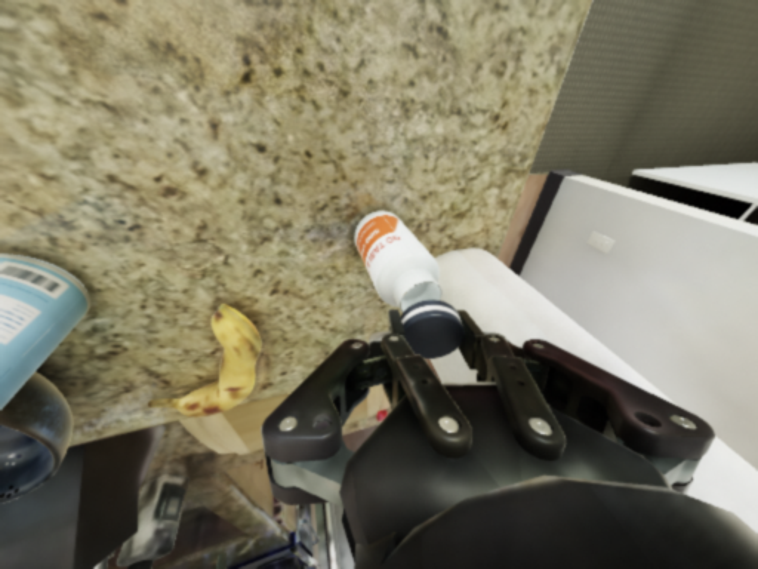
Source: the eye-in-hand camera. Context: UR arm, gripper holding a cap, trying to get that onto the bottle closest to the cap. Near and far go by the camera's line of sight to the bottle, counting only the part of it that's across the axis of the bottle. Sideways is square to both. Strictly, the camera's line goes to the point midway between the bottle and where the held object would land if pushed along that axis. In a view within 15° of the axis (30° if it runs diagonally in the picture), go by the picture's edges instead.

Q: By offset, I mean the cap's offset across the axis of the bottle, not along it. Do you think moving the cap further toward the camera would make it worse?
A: No
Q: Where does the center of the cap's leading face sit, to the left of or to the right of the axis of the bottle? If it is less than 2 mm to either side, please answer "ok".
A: left
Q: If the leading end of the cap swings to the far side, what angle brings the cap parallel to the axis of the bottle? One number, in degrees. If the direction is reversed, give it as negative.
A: -9.7
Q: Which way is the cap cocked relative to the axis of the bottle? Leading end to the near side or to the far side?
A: far side
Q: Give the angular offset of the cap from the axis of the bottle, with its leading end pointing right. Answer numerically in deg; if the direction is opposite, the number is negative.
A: 13.6
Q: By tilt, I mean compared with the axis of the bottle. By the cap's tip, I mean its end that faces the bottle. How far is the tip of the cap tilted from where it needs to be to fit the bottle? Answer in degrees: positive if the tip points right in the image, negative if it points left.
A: +13.6°
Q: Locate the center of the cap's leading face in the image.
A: x=428, y=322
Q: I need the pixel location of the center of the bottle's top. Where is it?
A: x=421, y=299
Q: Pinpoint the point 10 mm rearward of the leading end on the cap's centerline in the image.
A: x=431, y=334
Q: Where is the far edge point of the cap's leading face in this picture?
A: x=438, y=340
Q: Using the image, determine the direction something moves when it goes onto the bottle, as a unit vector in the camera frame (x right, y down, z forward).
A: [-0.29, -0.59, 0.76]
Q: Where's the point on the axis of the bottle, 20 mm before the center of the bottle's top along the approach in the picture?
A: x=434, y=320
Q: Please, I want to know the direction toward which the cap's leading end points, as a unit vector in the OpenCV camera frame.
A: [0.00, -0.59, 0.81]
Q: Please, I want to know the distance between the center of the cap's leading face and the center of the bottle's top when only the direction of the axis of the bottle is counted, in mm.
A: 15.6
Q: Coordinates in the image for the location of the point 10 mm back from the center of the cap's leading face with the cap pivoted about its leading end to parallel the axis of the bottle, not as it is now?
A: x=435, y=333
